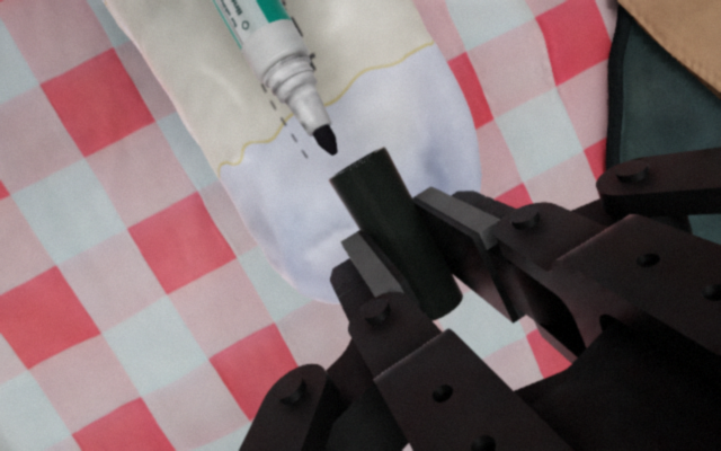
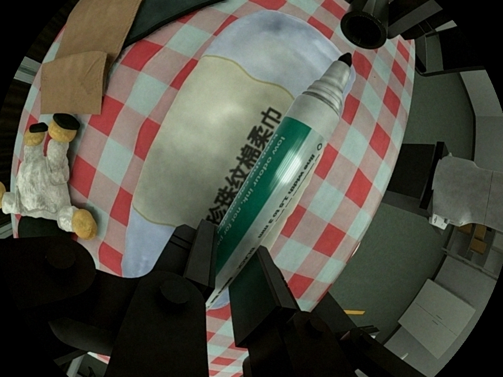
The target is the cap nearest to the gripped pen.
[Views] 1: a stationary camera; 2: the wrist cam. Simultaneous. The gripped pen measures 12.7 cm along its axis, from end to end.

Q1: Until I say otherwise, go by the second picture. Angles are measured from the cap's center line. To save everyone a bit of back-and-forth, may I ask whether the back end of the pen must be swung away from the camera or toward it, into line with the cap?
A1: Toward
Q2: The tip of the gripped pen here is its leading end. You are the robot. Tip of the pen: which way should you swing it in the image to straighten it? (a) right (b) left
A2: b
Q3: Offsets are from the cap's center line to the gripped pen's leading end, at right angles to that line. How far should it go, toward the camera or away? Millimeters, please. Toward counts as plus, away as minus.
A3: +9.7 mm
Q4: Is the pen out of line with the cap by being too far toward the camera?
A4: No
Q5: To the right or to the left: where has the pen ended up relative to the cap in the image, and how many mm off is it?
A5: To the left, 1.7 mm
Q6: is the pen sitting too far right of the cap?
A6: no
